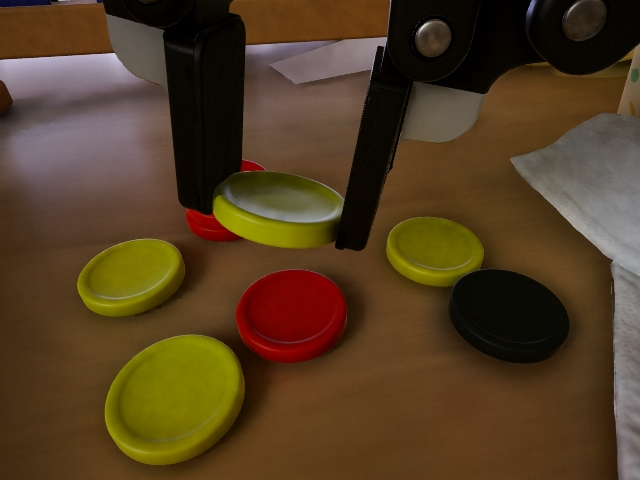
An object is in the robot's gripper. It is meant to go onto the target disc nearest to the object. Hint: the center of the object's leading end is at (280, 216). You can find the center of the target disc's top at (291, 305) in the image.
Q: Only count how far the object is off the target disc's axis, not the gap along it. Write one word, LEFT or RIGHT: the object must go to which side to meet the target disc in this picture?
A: RIGHT

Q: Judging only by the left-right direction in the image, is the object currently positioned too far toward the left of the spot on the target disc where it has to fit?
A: Yes

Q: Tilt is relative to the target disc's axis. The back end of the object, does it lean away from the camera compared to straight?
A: Yes

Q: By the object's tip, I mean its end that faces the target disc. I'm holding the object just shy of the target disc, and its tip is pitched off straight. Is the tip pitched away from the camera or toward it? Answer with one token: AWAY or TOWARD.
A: TOWARD

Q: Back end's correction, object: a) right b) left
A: b

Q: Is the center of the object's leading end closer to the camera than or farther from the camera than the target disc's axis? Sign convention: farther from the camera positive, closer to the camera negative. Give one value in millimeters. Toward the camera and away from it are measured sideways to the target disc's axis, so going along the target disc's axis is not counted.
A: -0.1
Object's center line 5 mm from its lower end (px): (283, 196)
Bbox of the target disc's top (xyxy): [235, 268, 346, 351]
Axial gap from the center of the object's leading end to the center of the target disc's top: 31.2 mm
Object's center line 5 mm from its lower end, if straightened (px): (278, 198)
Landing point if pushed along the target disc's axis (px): (288, 305)
